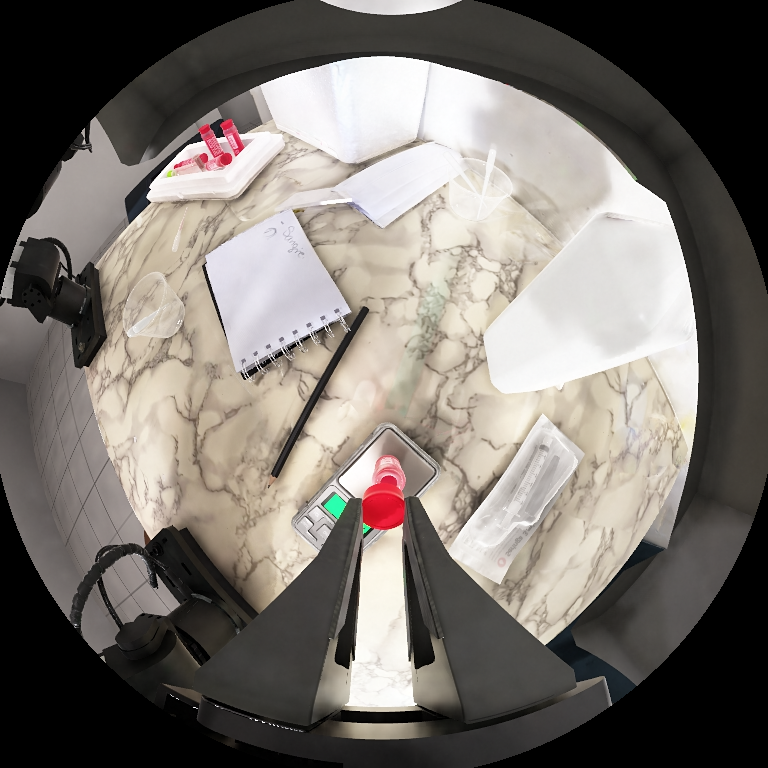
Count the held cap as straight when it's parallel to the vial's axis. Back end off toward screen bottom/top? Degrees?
Toward screen bottom, 22.9°

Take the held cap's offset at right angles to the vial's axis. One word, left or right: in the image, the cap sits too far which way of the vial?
left

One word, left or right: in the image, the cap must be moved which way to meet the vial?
right

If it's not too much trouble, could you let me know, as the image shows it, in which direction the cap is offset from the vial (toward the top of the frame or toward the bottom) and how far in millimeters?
Toward the top of the frame, 1.5 mm

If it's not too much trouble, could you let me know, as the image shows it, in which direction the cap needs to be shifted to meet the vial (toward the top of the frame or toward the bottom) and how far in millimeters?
Toward the bottom of the frame, 1.5 mm
